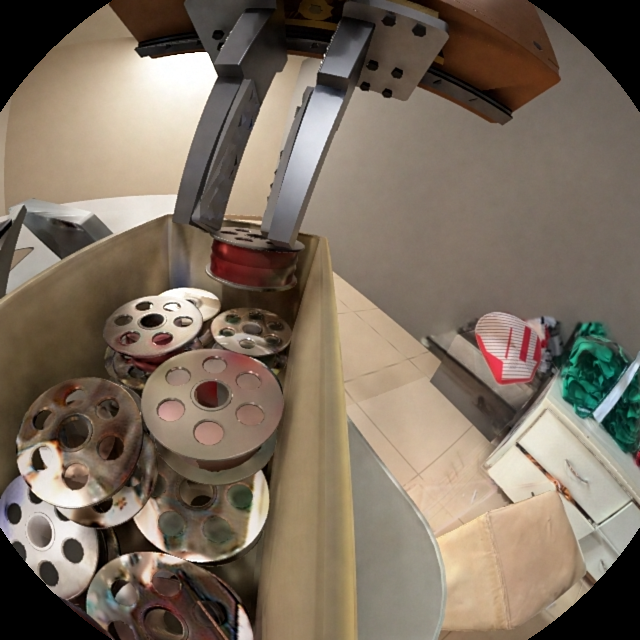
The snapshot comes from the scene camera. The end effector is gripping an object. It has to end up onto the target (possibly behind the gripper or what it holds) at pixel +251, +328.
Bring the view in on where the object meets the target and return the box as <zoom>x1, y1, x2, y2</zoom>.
<zoom>140, 230, 360, 450</zoom>
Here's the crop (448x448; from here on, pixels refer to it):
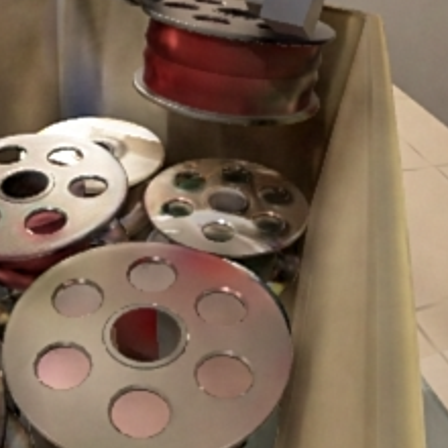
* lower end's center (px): x=226, y=90
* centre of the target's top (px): x=227, y=199
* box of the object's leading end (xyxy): [132, 62, 318, 127]
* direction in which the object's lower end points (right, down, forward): [-0.24, 0.88, 0.42]
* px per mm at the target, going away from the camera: 3.7
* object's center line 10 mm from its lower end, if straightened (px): x=235, y=21
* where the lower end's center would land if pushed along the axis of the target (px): x=215, y=194
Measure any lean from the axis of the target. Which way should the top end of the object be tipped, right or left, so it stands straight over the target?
It should be tipped left.
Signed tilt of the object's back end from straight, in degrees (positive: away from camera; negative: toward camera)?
+5°
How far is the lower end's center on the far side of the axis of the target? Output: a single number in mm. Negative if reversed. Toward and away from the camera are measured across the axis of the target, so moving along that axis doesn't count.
1.0
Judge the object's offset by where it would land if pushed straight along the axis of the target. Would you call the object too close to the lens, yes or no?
No
